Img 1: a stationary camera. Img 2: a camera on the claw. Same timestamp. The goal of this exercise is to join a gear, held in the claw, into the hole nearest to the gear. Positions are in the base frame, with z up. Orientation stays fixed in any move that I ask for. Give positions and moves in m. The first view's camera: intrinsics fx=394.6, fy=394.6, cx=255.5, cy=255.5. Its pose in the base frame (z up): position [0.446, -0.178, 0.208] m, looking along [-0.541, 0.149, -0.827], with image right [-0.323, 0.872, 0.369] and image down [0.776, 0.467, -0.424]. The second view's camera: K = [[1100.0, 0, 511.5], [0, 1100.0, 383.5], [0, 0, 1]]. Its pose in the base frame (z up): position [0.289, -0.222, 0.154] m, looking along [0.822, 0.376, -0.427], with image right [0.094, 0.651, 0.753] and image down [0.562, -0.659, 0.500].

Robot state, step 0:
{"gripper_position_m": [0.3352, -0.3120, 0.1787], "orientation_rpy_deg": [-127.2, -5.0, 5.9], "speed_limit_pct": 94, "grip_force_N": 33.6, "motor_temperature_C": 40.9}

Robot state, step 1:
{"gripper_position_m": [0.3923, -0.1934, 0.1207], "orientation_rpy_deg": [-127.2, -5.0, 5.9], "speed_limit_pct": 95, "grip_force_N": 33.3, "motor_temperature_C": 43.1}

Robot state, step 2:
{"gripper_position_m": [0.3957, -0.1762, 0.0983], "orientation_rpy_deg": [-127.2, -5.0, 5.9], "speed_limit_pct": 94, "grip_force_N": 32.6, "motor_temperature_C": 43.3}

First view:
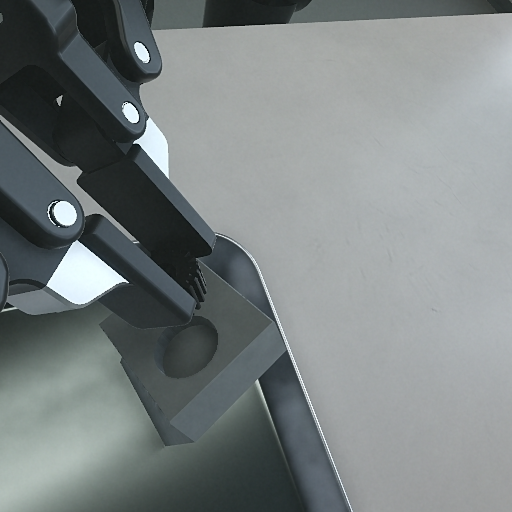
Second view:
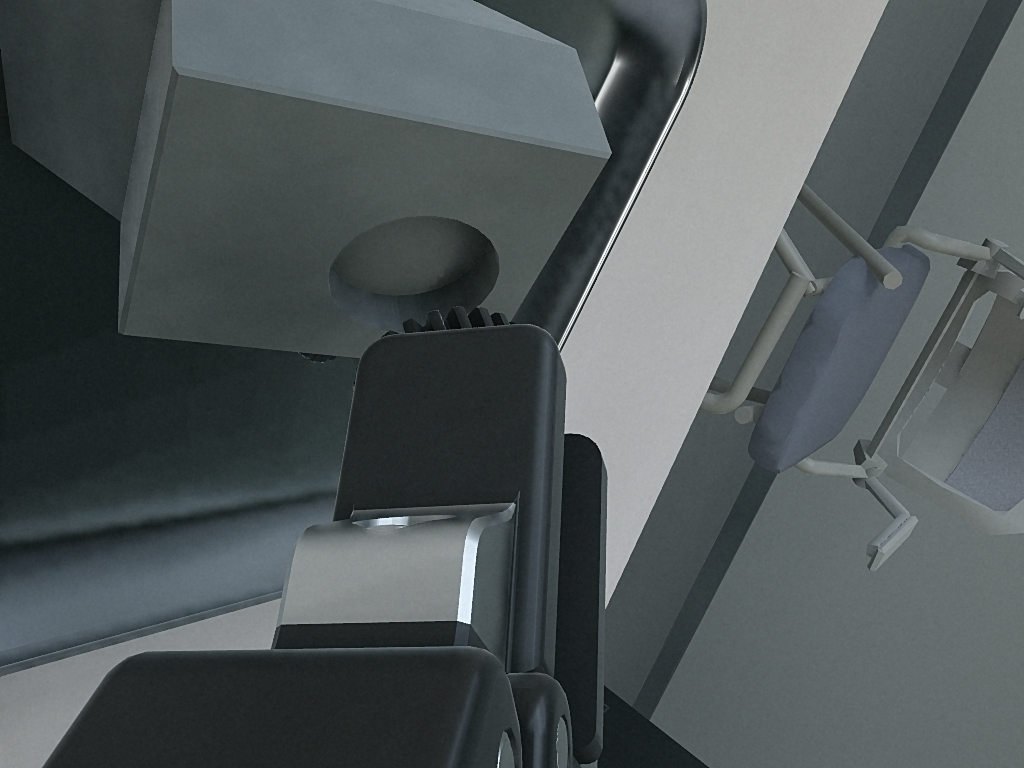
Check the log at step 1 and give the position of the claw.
[0.3923, -0.1934, 0.1207]

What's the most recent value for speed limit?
94%

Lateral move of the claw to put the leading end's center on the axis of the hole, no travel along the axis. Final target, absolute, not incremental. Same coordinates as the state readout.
[0.4029, -0.1773, 0.0974]
